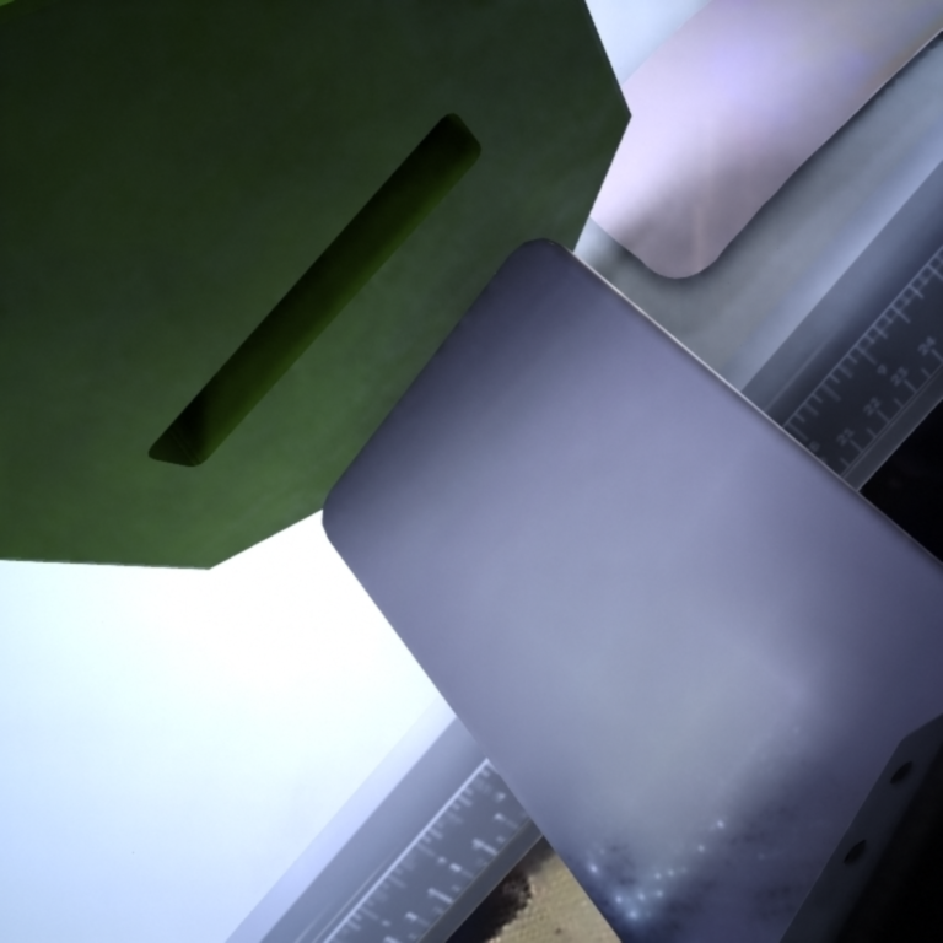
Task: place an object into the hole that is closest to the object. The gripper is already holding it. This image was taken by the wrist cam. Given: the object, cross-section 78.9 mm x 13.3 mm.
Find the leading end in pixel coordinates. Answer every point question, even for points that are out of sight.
(429, 382)
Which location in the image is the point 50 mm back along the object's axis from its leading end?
(579, 546)
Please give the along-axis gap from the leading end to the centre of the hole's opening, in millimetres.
10 mm
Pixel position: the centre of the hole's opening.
(313, 303)
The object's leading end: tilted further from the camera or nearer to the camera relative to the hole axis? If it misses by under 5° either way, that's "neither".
further
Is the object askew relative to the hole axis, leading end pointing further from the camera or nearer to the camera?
further
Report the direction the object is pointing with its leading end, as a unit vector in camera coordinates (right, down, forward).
[-0.58, -0.65, 0.48]
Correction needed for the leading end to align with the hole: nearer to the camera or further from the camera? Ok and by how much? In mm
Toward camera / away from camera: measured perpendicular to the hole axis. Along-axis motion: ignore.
nearer, 35 mm
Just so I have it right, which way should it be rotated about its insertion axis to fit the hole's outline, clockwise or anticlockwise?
Clockwise
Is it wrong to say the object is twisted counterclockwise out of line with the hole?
No
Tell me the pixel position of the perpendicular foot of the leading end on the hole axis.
(345, 339)
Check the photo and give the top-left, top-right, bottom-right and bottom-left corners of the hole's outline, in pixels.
(451, 106), (485, 151), (198, 468), (141, 457)
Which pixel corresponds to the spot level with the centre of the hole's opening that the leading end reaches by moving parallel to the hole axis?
(401, 352)
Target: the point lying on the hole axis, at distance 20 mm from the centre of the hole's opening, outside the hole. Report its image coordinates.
(379, 377)
